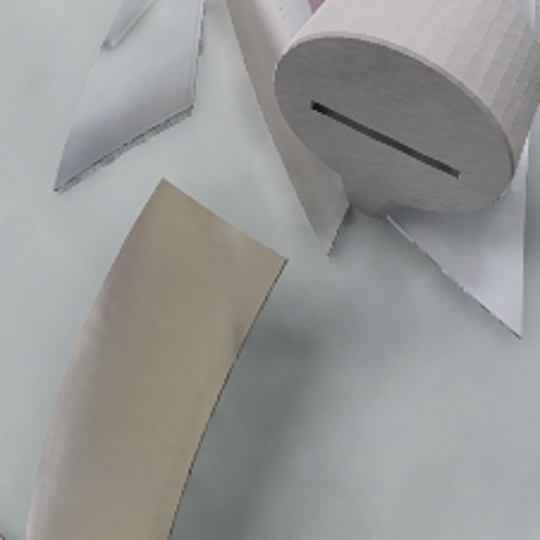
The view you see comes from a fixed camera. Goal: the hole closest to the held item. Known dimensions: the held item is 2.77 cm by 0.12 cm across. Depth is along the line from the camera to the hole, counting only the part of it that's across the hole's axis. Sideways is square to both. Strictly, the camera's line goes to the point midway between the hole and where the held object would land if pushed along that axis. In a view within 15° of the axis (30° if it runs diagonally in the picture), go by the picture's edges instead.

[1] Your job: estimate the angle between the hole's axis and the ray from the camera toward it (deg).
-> 60.1
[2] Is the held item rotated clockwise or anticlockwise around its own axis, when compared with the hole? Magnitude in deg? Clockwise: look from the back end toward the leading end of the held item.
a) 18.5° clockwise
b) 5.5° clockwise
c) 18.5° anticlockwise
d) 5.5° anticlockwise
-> d
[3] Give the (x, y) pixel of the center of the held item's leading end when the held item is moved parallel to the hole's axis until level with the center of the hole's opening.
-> x=289, y=105
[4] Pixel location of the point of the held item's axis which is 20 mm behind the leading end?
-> x=165, y=325
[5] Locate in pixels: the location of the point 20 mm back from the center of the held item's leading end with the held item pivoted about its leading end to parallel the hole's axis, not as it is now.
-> x=167, y=327
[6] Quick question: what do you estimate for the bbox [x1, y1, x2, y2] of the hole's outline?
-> [311, 100, 462, 178]
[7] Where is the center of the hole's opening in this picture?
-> x=384, y=139
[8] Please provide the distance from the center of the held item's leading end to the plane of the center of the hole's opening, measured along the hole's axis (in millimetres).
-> 23.2
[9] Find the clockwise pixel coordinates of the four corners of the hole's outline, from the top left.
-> x=311, y=100, x=462, y=172, x=458, y=178, x=311, y=108
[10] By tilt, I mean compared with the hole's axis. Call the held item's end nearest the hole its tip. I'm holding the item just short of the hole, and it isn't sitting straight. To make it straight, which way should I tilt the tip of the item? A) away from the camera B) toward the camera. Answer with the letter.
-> A
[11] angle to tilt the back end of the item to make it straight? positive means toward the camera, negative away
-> +5.0°
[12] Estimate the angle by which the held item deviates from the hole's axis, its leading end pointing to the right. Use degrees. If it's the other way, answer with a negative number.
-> 2.0
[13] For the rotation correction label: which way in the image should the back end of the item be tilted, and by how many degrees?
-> Right, 2.0°
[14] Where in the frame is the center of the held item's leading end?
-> x=222, y=214
